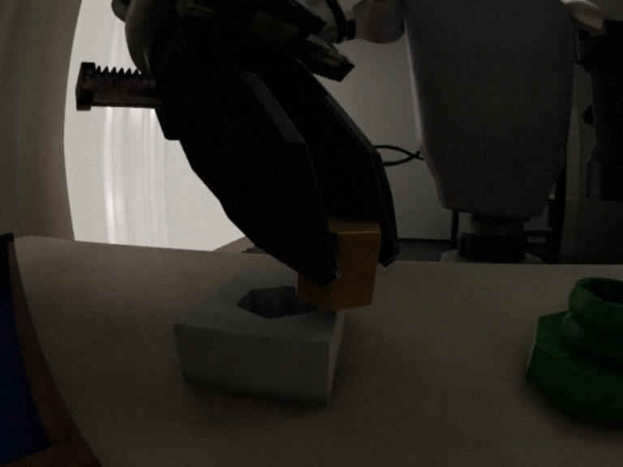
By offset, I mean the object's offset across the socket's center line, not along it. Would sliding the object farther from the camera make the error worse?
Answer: No
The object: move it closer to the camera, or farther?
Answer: Farther
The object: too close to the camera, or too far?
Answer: Too close
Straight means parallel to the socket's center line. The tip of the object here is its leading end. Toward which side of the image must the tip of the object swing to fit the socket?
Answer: Right
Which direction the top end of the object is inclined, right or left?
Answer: It is inclined to the right.
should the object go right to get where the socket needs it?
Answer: no
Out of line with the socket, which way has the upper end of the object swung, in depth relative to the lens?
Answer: Toward the lens
